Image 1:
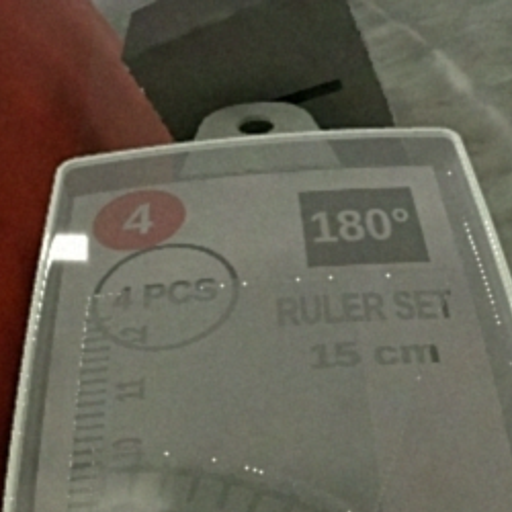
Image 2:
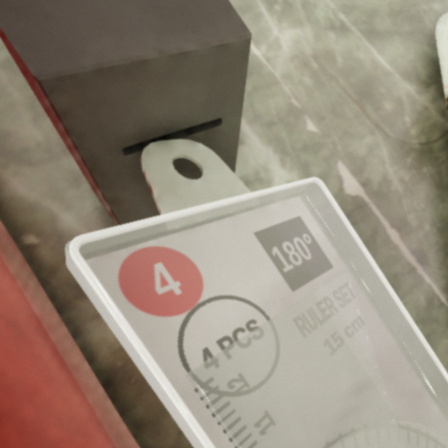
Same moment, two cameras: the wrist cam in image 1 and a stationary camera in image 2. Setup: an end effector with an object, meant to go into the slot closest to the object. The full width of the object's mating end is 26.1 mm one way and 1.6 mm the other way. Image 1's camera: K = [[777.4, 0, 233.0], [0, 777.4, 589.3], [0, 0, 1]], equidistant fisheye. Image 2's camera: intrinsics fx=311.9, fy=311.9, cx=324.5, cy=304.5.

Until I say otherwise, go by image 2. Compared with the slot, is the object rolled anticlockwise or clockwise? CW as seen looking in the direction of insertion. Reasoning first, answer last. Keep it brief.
Across its leading end, its midline runs from (141, 143) to (195, 139)
Matched to the slot, that would run from (141, 150) to (196, 133)
So it's rolled about 18° clockwise
So: clockwise
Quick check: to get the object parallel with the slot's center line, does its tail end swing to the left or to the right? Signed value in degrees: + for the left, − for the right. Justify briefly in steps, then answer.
Leading end at (169, 141)
50 mm back along its center line: (280, 308)
If it were straight, that would be at (283, 306)
The difference has a component of 3.4 px to the left
At about 3.98 px/mm, that's 3.4 / 3.98 = 0.9 mm
Its tail end leans asin(0.9 / 50) = 1° that way, so its leading end points to the right
So: -1
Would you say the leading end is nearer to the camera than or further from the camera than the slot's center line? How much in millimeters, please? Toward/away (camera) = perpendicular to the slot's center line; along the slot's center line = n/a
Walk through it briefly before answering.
Image 2: leading end at (169, 141), slot at (175, 135)
Image 1: leading end at (255, 105), slot at (276, 104)
Let g be the gap along the axis, d the offset away from image 2's camera, and s the offset to the right in image 2
s ≈ -2.0 mm
In image 2 it looks 0.4 mm out along the axis: 0.82 g + 0.58 d + 0.01 s = 0.4
In image 1 it looks -4.1 mm across the axis (right is positive): 0.58 d + 0.81 s = -4.1
Solving: g = 3.5 mm, d = -4.3 mm
So: nearer, 4.3 mm
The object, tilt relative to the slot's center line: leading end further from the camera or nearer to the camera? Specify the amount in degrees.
nearer, 2 deg
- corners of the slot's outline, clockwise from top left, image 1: (210, 122), (339, 77), (344, 89), (216, 132)
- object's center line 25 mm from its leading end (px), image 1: (260, 180)
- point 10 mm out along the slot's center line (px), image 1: (279, 129)
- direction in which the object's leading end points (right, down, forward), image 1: [-0.02, -0.93, 0.38]
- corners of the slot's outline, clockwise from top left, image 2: (121, 148), (221, 117), (221, 125), (124, 156)
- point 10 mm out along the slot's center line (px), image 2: (197, 166)
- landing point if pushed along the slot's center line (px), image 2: (162, 129)
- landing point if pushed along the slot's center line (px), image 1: (254, 97)
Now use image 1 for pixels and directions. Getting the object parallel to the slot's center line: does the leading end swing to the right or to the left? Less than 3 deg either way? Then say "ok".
ok
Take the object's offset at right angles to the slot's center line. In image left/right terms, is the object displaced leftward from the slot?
Yes
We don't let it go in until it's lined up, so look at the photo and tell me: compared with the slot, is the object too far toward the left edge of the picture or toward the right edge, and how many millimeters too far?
Toward the left edge, 4.2 mm
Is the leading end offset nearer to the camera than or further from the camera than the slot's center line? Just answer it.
nearer
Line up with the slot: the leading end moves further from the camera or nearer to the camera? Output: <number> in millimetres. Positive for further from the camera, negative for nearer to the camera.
2.2
